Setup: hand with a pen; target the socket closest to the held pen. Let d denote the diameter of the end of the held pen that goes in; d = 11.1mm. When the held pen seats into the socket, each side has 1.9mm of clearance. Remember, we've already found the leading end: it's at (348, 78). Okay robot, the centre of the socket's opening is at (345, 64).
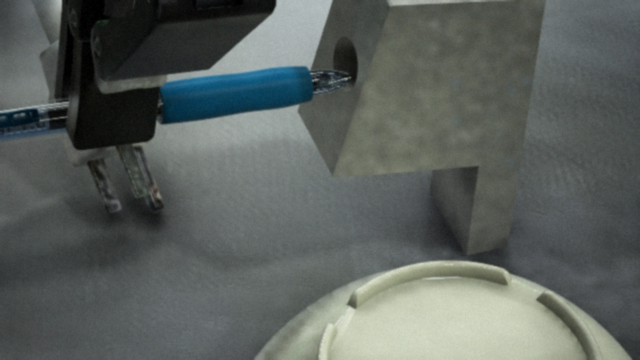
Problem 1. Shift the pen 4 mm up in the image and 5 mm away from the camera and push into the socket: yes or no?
No. Tilt the pen's tail end 4.0 degrees up in the image and 4.8 degrees toward the camera, pivoting on its leading end. Then make that move, and push it straight in.
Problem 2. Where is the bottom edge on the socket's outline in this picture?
(347, 91)
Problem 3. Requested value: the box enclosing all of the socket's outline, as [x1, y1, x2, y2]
[333, 36, 357, 91]
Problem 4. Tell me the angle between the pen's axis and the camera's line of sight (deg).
68.4 degrees
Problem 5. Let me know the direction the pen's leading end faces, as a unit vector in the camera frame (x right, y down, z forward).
[0.93, -0.14, 0.35]
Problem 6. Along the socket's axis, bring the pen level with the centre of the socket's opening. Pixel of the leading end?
(353, 77)
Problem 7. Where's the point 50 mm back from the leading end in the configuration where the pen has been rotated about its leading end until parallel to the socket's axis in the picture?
(177, 88)
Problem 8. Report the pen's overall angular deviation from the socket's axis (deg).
6.3 degrees
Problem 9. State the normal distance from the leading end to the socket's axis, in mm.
6 mm
